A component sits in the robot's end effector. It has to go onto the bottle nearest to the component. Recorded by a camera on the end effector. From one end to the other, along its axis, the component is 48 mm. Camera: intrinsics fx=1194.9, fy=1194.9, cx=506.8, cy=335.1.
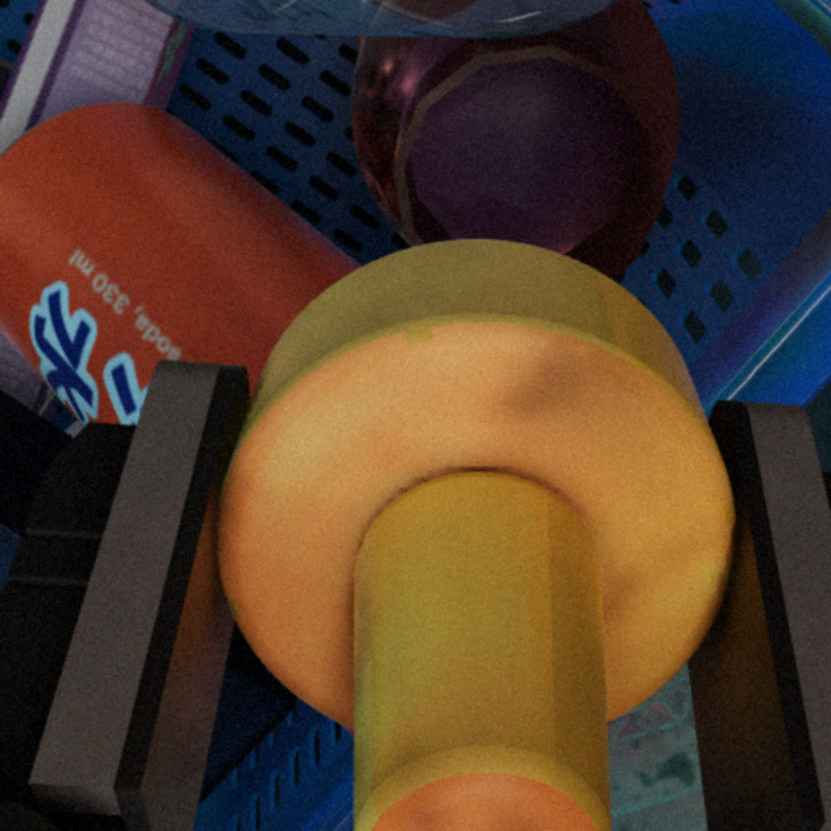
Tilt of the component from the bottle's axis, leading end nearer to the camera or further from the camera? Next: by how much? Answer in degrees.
nearer, 1°

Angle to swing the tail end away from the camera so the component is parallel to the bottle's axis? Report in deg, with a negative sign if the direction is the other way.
-1

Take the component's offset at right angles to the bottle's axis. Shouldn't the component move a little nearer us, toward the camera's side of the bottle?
Yes

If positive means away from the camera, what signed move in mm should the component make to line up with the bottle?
-8.6 mm
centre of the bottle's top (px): [531, 184]
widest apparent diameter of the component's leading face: 442 px
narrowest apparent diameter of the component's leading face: 384 px
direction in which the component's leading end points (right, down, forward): [-0.03, -0.42, 0.91]
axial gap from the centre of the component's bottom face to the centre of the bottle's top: 51.3 mm
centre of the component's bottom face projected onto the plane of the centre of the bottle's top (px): [469, 255]
